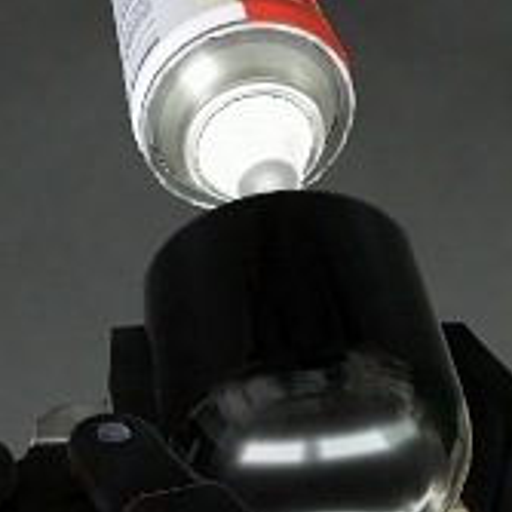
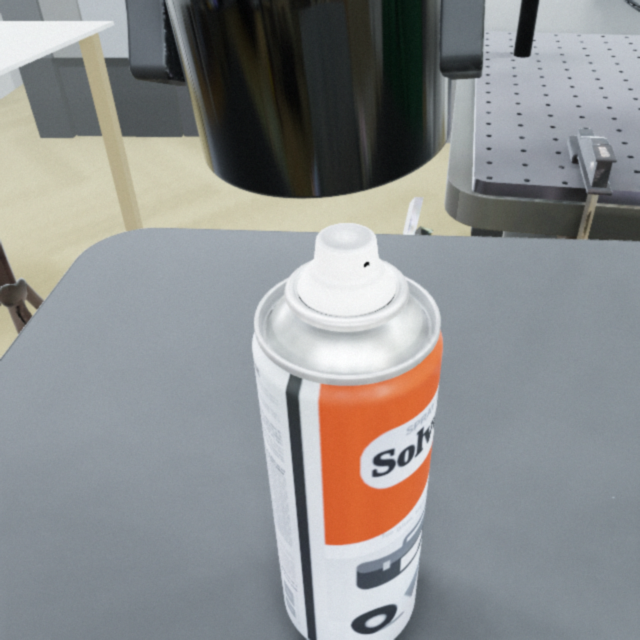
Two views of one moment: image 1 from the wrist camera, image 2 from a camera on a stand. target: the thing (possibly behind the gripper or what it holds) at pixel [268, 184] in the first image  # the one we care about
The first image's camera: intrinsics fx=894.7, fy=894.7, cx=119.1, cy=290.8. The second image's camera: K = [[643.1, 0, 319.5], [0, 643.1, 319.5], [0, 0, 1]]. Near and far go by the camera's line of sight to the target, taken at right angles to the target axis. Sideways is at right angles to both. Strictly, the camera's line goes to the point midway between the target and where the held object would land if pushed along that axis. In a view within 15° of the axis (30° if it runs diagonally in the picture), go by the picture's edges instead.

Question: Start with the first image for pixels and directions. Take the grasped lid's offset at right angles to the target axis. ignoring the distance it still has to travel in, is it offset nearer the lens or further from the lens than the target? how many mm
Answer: further from the lens, 4 mm
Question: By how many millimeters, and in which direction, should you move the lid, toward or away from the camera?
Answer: 4 mm toward the camera
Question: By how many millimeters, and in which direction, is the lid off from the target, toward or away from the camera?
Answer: 4 mm away from the camera
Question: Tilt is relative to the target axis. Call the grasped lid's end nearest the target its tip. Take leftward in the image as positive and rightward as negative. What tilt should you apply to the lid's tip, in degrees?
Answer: 5°
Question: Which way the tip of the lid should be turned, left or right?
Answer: It should be turned to the left.
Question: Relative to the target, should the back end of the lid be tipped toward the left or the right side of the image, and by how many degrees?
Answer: Toward the right side, 5 degrees
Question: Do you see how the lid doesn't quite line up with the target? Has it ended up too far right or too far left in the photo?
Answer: It's ended up too far left.
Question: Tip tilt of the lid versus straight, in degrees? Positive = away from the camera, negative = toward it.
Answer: -4°
